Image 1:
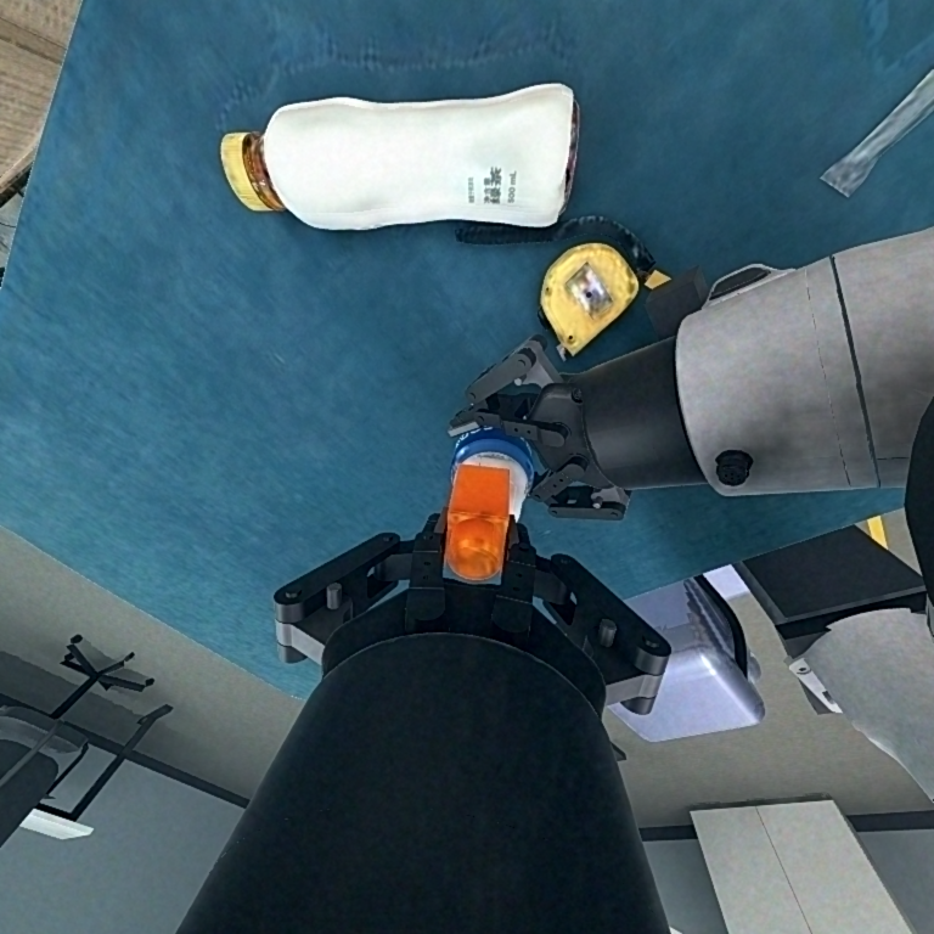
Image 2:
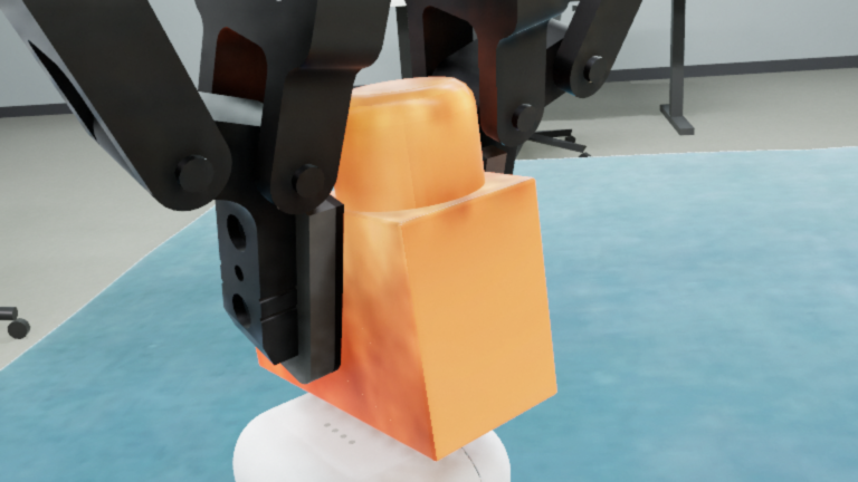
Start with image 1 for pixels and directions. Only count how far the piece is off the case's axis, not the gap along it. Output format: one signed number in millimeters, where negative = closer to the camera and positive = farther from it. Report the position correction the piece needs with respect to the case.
5

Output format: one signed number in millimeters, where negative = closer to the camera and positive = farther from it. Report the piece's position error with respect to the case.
-5

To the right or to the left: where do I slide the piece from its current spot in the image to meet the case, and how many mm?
To the right, 6 mm

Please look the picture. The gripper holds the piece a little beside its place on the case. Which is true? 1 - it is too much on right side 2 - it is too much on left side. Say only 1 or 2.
2

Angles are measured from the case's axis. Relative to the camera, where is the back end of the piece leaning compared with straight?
Away from the camera

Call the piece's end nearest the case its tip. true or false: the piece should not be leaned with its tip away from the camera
false
